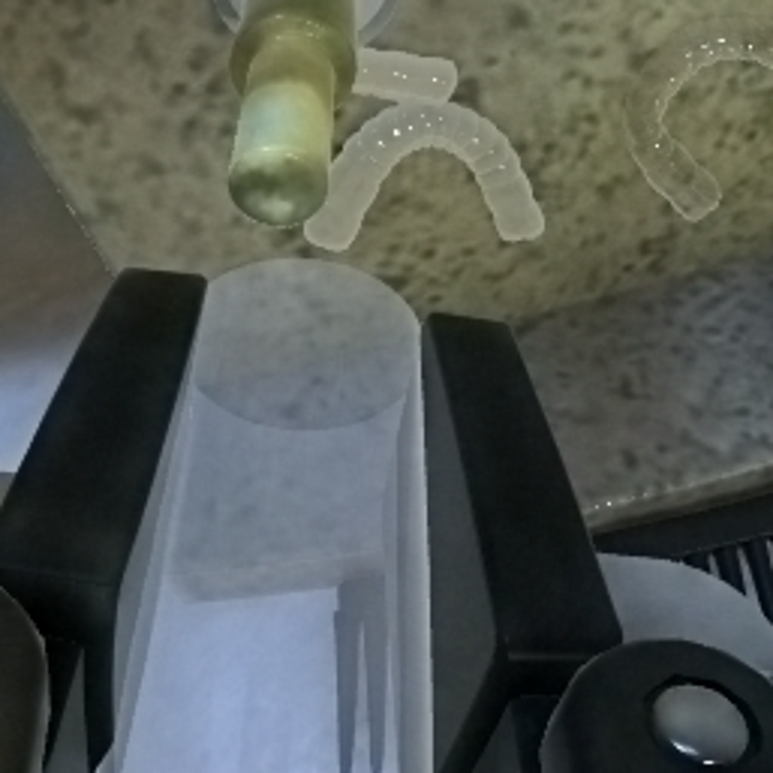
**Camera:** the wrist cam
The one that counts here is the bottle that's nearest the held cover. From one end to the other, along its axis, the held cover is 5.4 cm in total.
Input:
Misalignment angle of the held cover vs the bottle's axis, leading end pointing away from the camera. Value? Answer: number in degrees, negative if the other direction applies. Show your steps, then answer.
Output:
Leading end at x=299, y=352
30 mm back along its center line: x=273, y=671
If it were straight, that would be at x=269, y=677
The difference has a component of 6.5 px closer to the camera
At about 5.75 px/mm, that's 6.5 / 5.75 = 1.1 mm
Its rear end leans asin(1.1 / 30) = 2° that way, so its leading end points farther from the camera
Answer: +2
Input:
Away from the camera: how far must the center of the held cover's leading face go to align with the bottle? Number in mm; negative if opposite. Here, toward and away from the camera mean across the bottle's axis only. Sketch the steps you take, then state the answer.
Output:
Leading end at x=299, y=352, bottle at x=277, y=191
Gap along the axis ≈ 31.4 mm
Pushed straight on, it lands at x=317, y=146
Its miss has a component of 49.3 px closer to the camera
Scale that way ≈ 7.08 px/mm
Offset = 49.3 / 7.08 = 7.0 mm
Answer: +7.0
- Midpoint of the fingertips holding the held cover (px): x=297, y=396
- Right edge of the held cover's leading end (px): x=422, y=364
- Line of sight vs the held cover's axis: 45°
